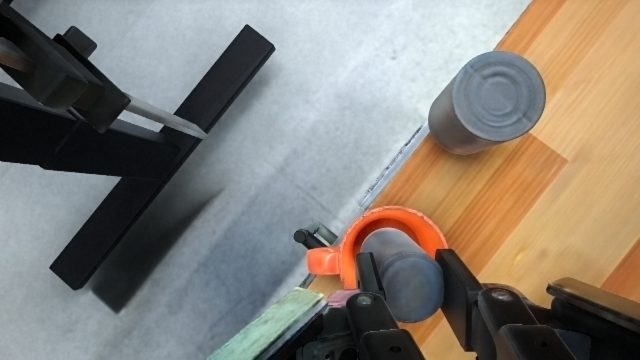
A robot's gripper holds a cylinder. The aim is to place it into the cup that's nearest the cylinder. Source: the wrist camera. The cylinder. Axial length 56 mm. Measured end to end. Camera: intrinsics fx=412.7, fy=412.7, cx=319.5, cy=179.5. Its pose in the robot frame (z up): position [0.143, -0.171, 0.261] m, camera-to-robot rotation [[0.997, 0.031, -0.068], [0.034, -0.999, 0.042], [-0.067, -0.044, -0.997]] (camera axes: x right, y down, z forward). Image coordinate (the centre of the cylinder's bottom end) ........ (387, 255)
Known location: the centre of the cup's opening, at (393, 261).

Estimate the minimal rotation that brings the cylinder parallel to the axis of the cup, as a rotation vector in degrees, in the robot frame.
[-5, -4, 0]

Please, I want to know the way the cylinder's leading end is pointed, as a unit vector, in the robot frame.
[-0.07, 0.09, -0.99]

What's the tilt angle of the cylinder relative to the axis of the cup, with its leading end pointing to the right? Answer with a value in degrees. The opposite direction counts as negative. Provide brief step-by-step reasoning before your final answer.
Leading end at (387, 255)
50 mm back along its center line: (409, 286)
If it were straight, that would be at (400, 273)
The difference has a component of 8.8 px to the right
At about 2.66 px/mm, that's 8.8 / 2.66 = 3.3 mm
Its rear end leans asin(3.3 / 50) = 4° that way, so its leading end points to the left
=> -4

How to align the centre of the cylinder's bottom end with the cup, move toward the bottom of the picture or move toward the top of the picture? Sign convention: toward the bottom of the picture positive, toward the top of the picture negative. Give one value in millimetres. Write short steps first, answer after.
Leading end at (387, 255), cup at (393, 261)
Gap along the axis ≈ 9.3 mm
Pushed straight in, it lands at (385, 252)
Its miss has a component of 8.8 px toward the top of the picture
Scale that way ≈ 1.93 px/mm
Offset = 8.8 / 1.93 = 4.6 mm
=> 4.6

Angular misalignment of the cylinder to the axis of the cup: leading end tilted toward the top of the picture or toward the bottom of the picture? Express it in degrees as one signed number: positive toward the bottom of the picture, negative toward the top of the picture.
-6

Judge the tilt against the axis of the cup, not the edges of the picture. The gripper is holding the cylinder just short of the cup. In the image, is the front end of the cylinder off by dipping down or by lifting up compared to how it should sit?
up

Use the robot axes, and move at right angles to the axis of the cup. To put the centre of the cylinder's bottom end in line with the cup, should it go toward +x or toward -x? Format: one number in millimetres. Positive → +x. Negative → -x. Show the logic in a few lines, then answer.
Move to the right ≈ 4.0 mm, along [1.00, 0.03, 0.00]
Move toward the bottom of the picture ≈ 4.6 mm, along [0.03, -1.00, 0.00]
x: 4.0 × 1.0 + 4.6 × 0.03 = 4.1 mm
=> 4.1

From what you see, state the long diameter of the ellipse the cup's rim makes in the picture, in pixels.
106 px

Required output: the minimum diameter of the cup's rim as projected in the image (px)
103 px

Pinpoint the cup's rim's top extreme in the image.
(393, 209)

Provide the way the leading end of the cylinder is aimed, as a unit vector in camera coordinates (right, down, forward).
[0.00, -0.05, 1.00]

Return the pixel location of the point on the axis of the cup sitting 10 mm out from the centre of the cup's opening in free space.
(395, 264)
